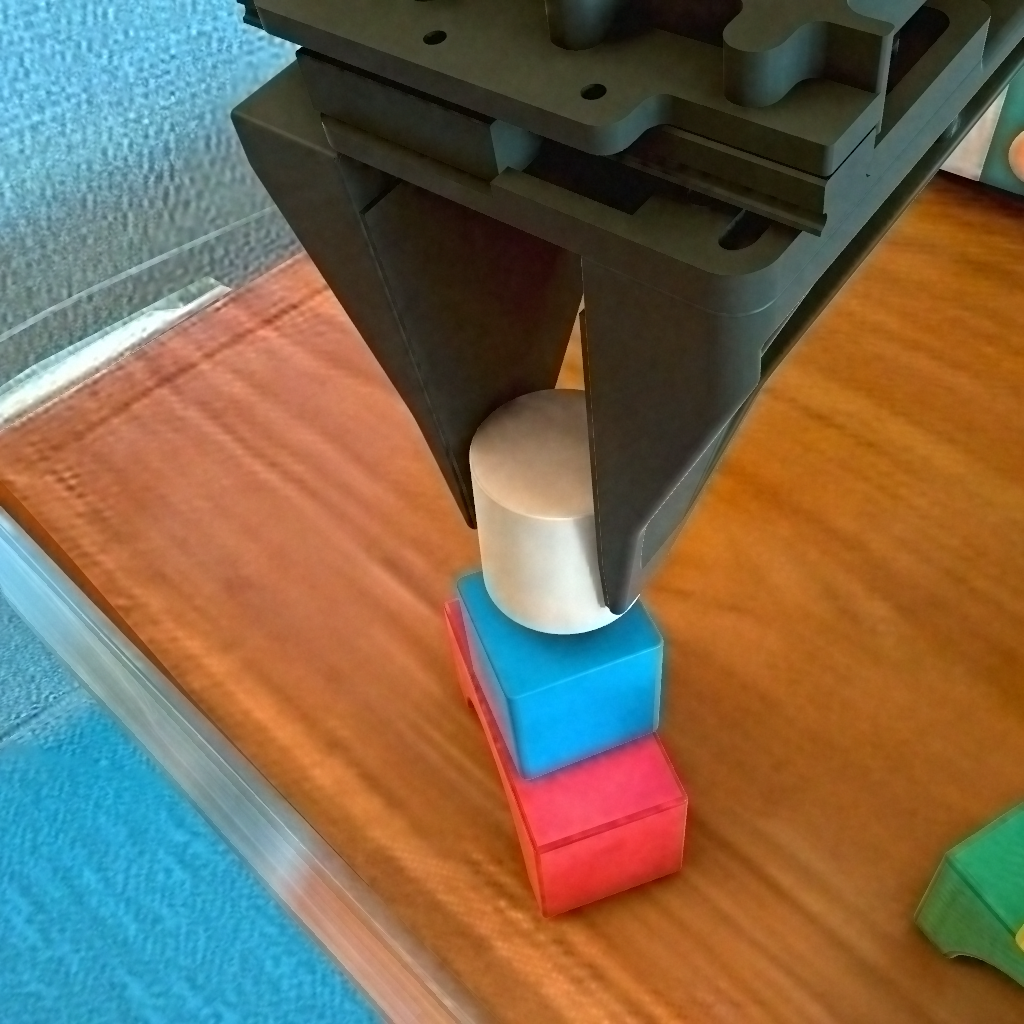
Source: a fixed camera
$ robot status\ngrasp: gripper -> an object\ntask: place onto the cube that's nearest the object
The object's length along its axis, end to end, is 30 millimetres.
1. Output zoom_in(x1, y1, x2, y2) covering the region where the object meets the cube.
zoom_in(430, 370, 820, 760)
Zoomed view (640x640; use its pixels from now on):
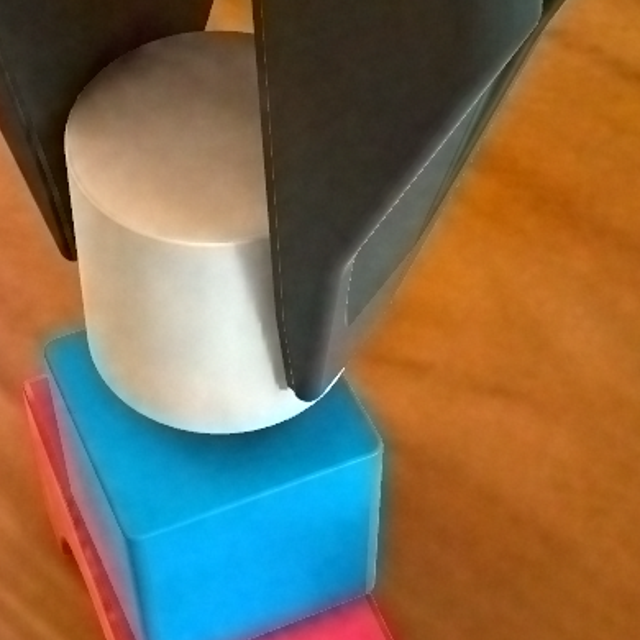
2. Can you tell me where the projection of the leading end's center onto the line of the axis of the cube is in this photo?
[203, 346]
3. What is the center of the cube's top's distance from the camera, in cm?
20.2 cm
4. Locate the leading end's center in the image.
[220, 326]
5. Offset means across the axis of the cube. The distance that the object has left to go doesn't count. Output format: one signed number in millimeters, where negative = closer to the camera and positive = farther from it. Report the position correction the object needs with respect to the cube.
-2.6
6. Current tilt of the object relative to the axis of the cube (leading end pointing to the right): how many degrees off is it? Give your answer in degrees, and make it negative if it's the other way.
-1
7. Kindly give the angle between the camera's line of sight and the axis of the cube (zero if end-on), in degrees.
36
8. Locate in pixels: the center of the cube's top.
[207, 394]
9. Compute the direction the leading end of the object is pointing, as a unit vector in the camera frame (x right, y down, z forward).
[0.06, 0.66, 0.75]
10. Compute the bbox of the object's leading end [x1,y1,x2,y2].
[88, 226, 354, 435]
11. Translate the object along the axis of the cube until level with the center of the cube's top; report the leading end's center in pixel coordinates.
[223, 374]
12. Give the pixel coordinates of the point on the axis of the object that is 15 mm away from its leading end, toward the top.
[217, 233]
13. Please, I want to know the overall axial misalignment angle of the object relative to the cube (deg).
1
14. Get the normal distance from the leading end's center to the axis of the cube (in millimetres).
3.2
